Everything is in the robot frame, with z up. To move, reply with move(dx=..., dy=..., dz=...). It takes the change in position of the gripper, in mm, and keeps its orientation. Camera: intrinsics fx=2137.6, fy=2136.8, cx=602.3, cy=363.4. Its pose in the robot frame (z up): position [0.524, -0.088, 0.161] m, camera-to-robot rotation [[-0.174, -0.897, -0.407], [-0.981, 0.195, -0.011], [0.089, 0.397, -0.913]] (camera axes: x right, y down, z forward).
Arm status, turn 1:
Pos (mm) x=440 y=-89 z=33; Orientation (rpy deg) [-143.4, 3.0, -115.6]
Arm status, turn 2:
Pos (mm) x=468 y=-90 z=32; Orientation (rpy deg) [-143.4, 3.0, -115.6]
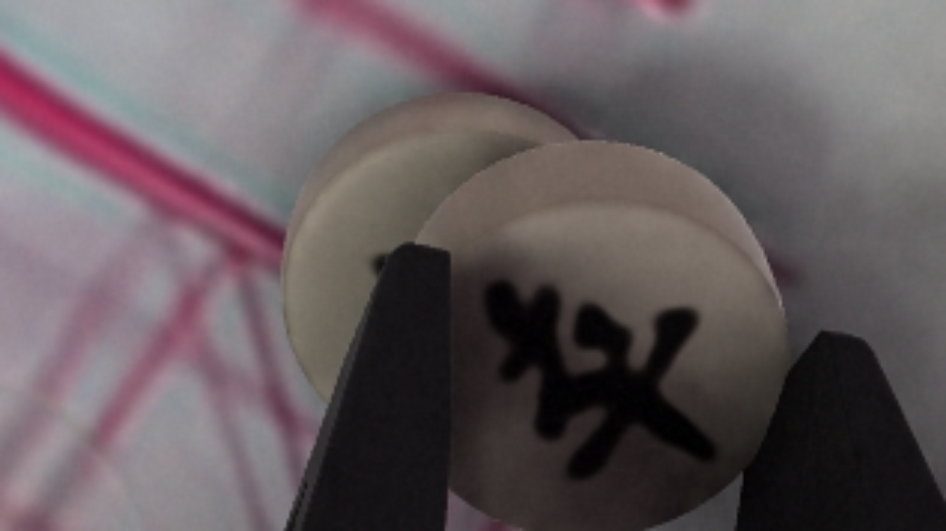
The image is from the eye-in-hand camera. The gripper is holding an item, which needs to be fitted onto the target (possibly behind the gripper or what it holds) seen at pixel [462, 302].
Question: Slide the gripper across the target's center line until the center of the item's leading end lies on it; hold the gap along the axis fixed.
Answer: move(dx=0, dy=8, dz=0)
